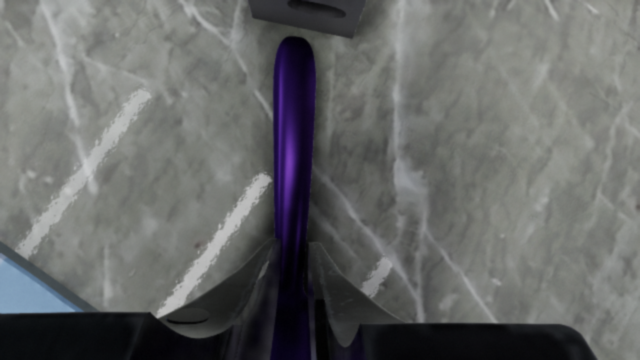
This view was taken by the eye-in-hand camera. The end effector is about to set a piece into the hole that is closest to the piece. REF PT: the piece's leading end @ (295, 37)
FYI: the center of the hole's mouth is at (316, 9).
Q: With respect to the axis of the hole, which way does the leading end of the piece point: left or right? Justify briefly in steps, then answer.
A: Leading end at (295, 37)
50 mm back along its center line: (291, 159)
If it were straight, that would be at (272, 157)
The difference has a component of 19.3 px right
At about 2.48 px/mm, that's 19.3 / 2.48 = 7.8 mm
Its back end leans asin(7.8 / 50) = 9° that way, so its leading end points left
Answer: left
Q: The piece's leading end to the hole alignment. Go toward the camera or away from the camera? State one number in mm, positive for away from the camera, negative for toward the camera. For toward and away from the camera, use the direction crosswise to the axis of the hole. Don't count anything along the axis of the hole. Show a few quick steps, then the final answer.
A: Leading end at (295, 37), hole at (316, 9)
Gap along the axis ≈ 7.3 mm
Pushed straight in, it lands at (298, 19)
Its miss has a component of 14.5 px away from the camera
Scale that way ≈ 1.19 px/mm
Offset = 14.5 / 1.19 = 12.2 mm
Answer: -12.2
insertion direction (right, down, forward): [0.18, -0.98, 0.03]
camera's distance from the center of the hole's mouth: 15.2 cm
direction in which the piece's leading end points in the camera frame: [0.03, -1.00, 0.01]
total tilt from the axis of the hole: 9°
